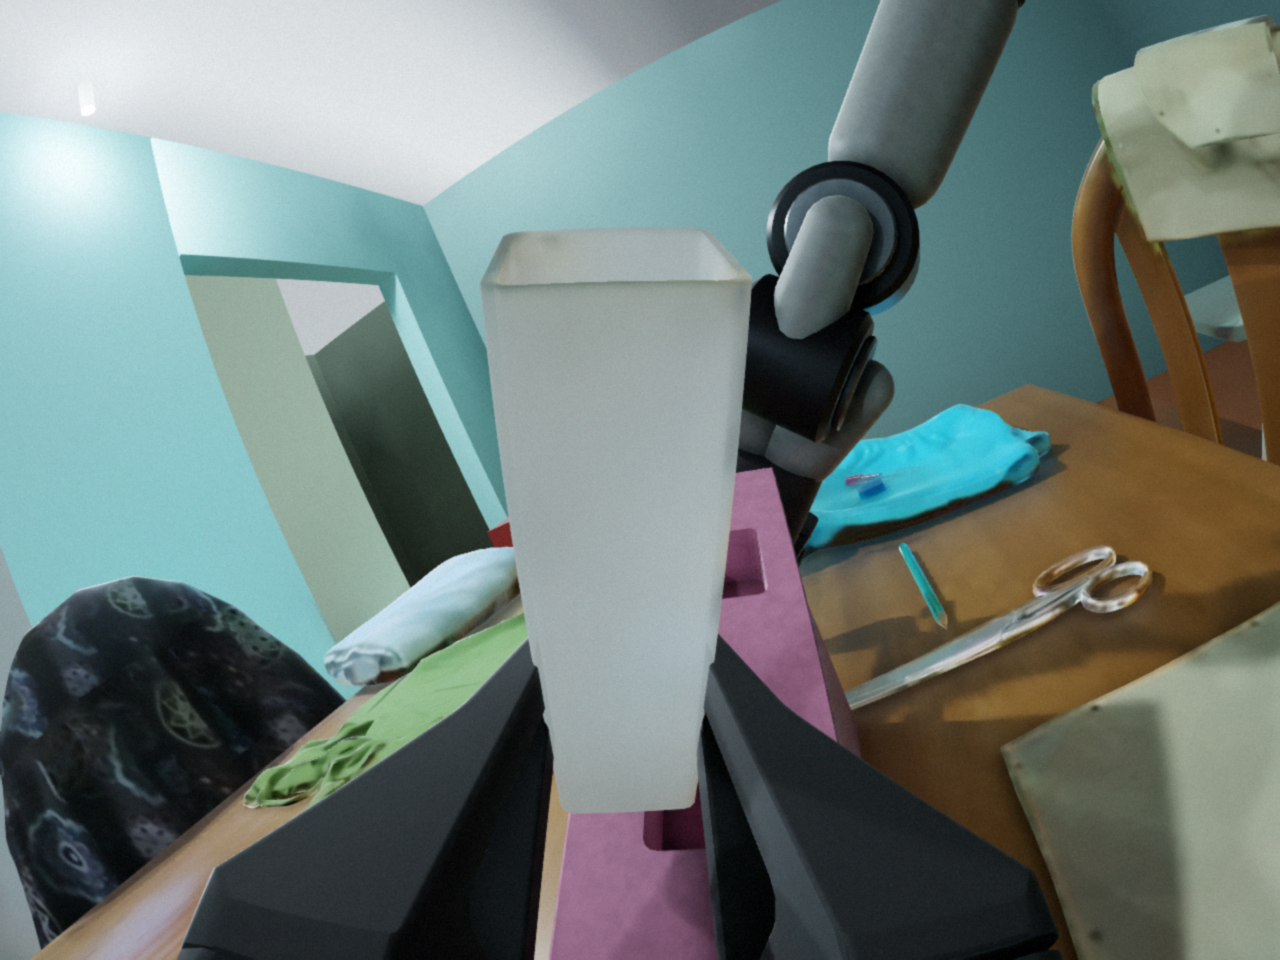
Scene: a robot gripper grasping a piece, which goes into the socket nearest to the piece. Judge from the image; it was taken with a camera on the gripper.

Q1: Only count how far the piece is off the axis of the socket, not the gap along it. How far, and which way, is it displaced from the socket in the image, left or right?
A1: 18.4 mm left
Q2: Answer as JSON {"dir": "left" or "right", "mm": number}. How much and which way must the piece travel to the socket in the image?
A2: {"dir": "right", "mm": 18.4}
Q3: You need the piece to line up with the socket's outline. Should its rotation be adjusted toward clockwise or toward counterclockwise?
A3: It should be adjusted toward clockwise.
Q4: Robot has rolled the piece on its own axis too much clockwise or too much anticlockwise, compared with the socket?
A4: anticlockwise
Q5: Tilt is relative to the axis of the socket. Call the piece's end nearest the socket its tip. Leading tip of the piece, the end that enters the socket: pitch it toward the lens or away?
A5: Toward the lens
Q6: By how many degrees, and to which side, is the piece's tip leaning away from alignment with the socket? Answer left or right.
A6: 10 degrees, left
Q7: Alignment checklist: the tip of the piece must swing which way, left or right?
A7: right
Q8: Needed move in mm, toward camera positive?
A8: 7.7 mm
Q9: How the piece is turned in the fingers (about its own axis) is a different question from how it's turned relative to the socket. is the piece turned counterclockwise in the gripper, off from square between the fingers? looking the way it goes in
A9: yes
